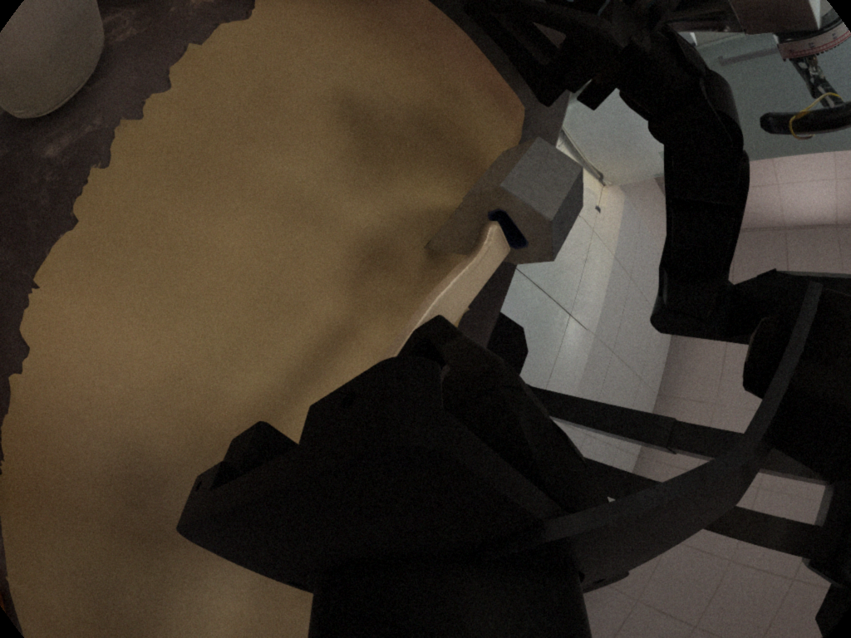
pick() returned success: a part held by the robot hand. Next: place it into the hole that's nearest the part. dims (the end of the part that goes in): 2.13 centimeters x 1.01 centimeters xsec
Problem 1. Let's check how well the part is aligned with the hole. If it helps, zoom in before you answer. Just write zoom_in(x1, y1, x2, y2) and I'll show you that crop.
zoom_in(390, 140, 600, 350)
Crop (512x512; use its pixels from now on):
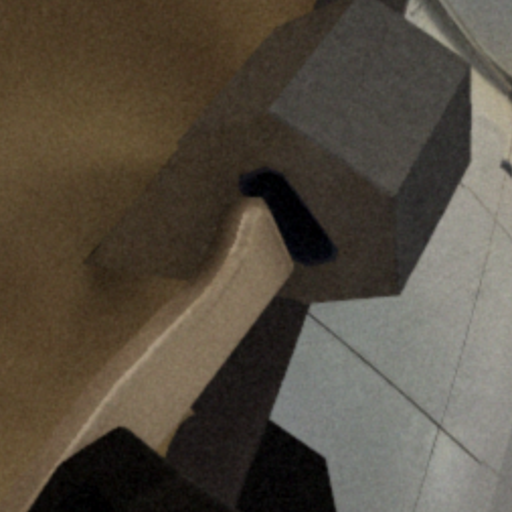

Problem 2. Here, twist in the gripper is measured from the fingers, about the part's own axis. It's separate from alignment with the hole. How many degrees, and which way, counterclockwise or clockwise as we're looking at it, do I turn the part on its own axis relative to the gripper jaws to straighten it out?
15 degrees counterclockwise

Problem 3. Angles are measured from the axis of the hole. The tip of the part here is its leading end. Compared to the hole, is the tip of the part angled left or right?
Right.

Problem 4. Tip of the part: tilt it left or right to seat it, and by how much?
Left by 4°

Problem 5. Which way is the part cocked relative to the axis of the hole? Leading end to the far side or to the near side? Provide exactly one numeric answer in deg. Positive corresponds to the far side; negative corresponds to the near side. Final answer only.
-2

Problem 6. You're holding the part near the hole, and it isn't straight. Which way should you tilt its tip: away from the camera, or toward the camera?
away

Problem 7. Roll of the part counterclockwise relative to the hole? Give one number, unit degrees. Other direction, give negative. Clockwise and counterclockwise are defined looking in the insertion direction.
-17

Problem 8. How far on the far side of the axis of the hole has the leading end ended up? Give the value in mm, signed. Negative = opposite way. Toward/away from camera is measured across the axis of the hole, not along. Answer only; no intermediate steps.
-0.1
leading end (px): x=268, y=229
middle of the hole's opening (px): x=288, y=218
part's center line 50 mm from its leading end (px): x=120, y=411
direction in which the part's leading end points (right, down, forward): [0.62, -0.75, 0.26]
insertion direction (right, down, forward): [0.56, -0.77, 0.30]
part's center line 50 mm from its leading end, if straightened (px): x=135, y=418
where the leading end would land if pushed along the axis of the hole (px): x=280, y=212
